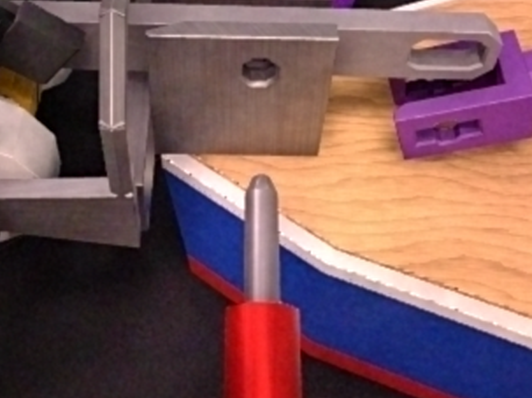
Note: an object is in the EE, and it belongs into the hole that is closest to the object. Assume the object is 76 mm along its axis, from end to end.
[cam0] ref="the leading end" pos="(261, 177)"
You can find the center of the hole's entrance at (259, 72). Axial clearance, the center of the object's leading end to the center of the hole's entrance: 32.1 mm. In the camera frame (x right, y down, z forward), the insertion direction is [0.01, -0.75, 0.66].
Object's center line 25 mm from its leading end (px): (261, 275)
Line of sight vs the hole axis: 48°
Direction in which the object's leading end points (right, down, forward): [0.02, -0.85, 0.53]
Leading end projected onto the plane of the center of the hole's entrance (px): (259, 80)
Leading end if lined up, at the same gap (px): (261, 169)
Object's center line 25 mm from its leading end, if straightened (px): (262, 268)

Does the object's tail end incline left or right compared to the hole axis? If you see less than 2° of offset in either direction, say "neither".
neither

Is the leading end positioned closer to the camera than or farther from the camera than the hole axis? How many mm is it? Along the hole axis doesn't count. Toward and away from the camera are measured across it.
3 mm farther

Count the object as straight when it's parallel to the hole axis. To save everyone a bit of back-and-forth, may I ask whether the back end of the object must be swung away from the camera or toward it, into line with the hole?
Toward

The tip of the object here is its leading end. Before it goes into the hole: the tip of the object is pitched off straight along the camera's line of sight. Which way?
Toward the lens
